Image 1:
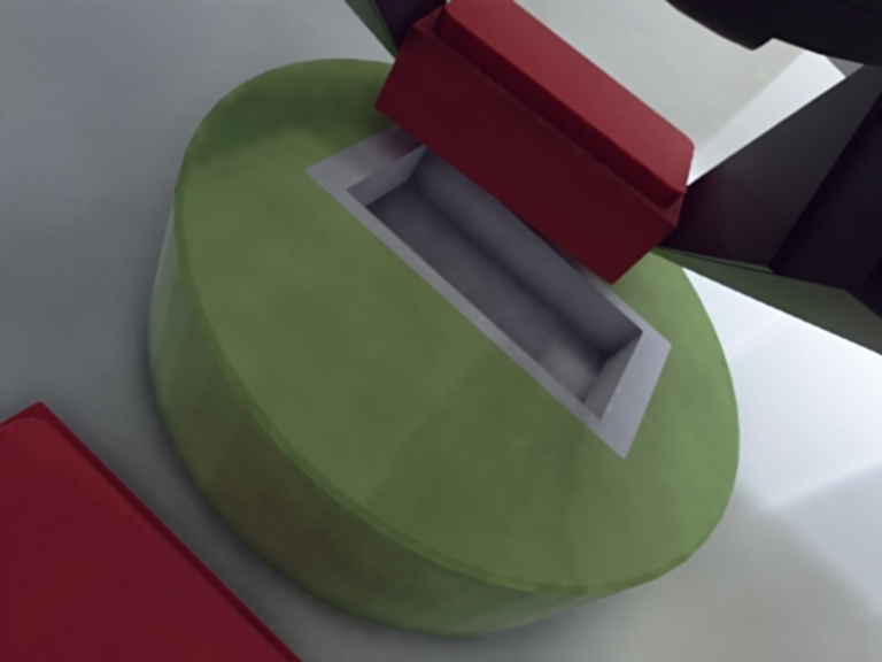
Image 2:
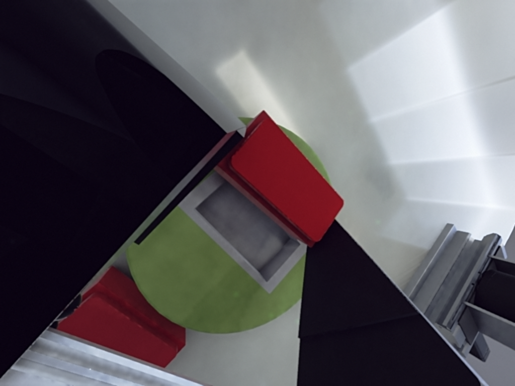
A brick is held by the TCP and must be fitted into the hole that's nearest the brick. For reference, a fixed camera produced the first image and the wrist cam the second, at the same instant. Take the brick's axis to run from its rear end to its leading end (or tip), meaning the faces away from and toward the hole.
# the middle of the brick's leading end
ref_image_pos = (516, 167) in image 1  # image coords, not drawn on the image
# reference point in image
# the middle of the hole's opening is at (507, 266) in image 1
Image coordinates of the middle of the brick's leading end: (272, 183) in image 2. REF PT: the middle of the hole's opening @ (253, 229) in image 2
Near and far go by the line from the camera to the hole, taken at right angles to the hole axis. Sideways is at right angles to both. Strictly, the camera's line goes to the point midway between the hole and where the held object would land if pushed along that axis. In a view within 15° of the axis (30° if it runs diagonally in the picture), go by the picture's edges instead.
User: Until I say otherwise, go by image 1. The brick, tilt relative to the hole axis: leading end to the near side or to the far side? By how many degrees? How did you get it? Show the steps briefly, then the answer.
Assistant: If it were straight, the brick would be seen about 61° from end-on
It's seen about 61° from end-on
Its rear end leans 61 - 61 = 0°
Answer: 0 deg
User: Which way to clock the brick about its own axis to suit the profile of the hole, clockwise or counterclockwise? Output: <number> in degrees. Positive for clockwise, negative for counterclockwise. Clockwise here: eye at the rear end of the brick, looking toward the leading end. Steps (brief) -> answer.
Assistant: Across its leading end, its midline runs from (404, 82) to (624, 249)
Matched to the hole, that would run from (413, 77) to (619, 258)
So it's rolled about 8° counterclockwise
Answer: 8
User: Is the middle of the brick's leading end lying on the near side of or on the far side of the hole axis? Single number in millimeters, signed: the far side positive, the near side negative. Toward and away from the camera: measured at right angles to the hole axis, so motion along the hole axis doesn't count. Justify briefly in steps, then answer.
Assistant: Image 1: leading end at (516, 167), hole at (507, 266)
Image 2: leading end at (272, 183), hole at (253, 229)
Let g be the gap along the axis, d the offset away from image 1's camera, and s the offset to the right in image 1
s ≈ -12.1 mm
In image 1 it looks 18.4 mm out along the axis: 0.81 g + 0.59 d + 0.03 s = 18.4
In image 2 it looks -26.8 mm across the axis (down is positive): -1.0 d + 0.08 s = -26.8
Solving: g = 4.3 mm, d = 25.8 mm
Answer: 25.8
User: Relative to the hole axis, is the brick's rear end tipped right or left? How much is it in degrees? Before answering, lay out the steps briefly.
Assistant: Leading end at (516, 167)
20 mm back along its center line: (568, 96)
If it were straight, that would be at (569, 96)
The difference has a component of 0.8 px left
At about 4.83 px/mm, that's 0.8 / 4.83 = 0.2 mm
Its rear end leans asin(0.2 / 20) = 1° that way, so its leading end points right
Answer: left, 1 deg
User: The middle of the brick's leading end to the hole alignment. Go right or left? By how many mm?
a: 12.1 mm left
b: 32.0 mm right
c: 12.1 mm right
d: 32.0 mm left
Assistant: c
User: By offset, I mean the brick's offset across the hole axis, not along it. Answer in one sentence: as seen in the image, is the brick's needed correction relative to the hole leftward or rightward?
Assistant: Its needed correction is rightward.
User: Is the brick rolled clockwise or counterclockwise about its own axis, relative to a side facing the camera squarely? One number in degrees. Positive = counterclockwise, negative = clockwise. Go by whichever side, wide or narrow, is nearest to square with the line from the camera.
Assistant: 1
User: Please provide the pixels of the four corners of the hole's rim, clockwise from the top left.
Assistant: (344, 189), (430, 140), (643, 331), (600, 420)
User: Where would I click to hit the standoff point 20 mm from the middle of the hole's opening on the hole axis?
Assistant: (566, 199)
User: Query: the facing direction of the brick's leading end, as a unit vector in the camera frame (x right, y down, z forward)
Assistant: [-0.45, 0.54, 0.71]
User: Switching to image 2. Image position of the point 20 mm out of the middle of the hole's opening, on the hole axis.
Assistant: (268, 240)
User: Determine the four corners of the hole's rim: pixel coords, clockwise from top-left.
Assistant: (193, 209), (239, 168), (300, 244), (266, 282)
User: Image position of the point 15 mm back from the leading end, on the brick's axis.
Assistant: (285, 184)
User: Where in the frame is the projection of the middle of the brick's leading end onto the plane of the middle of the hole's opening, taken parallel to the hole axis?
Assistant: (269, 183)
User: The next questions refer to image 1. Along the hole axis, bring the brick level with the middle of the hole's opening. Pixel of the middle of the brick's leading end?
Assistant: (505, 181)
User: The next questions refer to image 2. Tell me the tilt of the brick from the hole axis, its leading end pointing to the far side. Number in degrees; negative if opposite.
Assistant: 1
